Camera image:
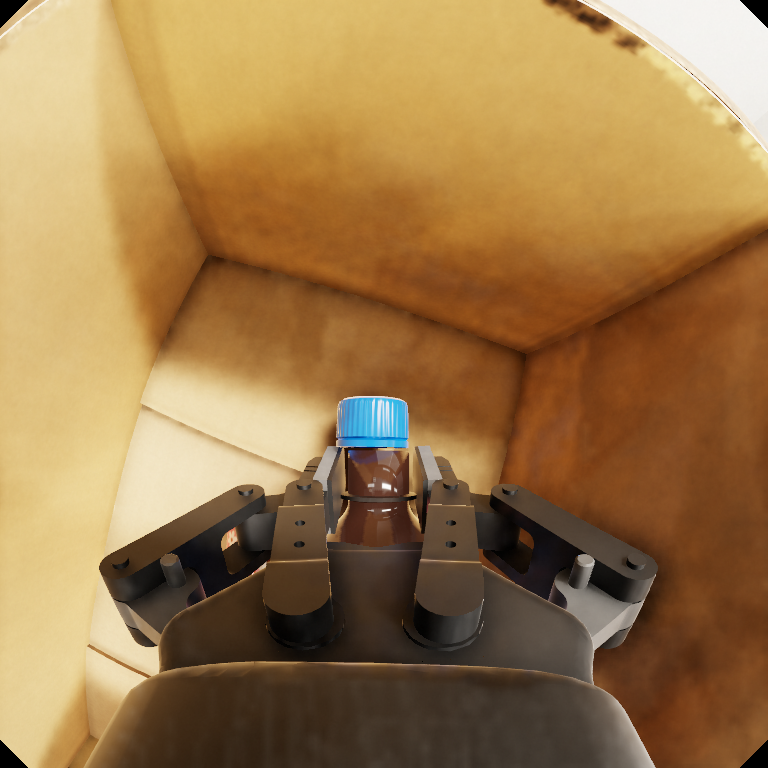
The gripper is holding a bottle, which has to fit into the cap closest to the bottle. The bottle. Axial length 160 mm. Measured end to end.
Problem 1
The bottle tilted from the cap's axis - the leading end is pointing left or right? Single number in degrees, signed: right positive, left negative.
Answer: 0
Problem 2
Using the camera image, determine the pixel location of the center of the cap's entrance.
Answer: x=372, y=447
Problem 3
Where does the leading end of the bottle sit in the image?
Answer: x=378, y=450
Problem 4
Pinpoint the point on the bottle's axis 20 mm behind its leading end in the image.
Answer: x=378, y=498
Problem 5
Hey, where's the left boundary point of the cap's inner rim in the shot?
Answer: x=341, y=446
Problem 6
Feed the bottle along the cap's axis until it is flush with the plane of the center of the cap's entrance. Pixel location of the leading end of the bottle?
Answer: x=378, y=447
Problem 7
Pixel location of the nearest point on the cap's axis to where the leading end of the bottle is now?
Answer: x=372, y=450
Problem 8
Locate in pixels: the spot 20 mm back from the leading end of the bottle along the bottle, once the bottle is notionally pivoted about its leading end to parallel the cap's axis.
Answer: x=378, y=498
